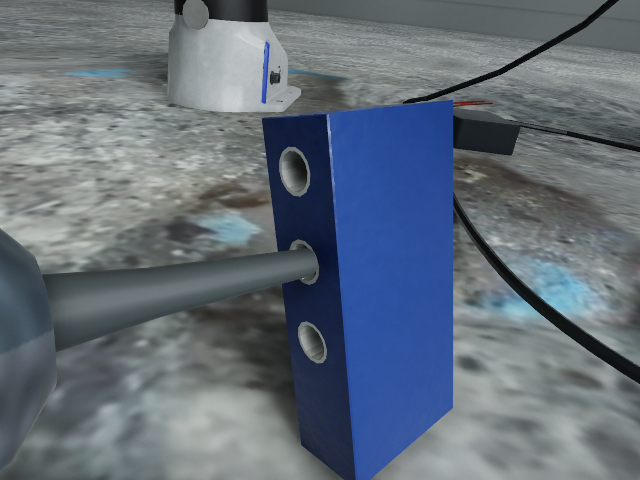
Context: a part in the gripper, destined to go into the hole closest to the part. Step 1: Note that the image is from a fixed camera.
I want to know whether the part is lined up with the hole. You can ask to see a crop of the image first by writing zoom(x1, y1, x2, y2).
zoom(210, 190, 380, 360)
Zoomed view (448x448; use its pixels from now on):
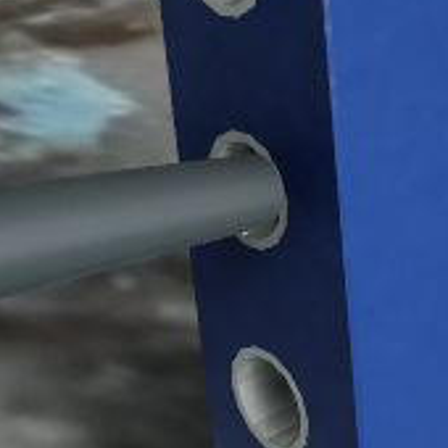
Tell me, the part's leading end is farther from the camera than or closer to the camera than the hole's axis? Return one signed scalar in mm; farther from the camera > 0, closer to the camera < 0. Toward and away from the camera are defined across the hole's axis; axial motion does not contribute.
-7
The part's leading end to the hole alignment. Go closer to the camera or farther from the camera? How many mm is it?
Farther, 7 mm
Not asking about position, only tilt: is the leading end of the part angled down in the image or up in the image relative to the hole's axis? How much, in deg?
Down, 7°
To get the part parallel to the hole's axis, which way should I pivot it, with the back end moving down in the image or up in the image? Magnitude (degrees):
Down, 7°
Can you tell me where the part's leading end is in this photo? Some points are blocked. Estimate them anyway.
(259, 190)
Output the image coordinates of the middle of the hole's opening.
(246, 190)
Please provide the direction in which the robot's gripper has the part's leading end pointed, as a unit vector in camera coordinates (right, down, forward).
[0.77, -0.13, 0.62]
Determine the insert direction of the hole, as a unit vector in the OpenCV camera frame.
[0.75, -0.26, 0.61]
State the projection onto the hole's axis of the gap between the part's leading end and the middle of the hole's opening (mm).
3 mm
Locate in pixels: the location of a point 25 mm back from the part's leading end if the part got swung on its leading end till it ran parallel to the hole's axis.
(46, 269)
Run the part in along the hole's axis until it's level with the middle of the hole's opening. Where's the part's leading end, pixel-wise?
(282, 181)
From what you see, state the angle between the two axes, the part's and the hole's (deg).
8°
